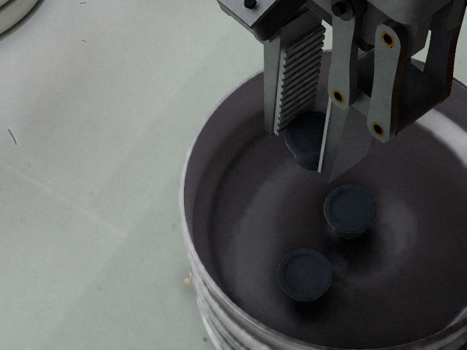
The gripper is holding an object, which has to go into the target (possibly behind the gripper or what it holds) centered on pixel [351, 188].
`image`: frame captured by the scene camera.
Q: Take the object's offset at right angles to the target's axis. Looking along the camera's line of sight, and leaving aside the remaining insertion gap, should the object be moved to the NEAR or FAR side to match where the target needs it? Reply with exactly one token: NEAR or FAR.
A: NEAR
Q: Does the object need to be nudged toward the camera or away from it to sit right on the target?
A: Toward it
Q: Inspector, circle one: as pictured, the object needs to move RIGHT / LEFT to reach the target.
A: Right
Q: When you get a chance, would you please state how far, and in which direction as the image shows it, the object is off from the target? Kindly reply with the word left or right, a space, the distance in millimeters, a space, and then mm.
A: left 17.9 mm
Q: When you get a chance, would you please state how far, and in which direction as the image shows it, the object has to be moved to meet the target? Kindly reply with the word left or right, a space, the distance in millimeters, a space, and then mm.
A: right 17.9 mm
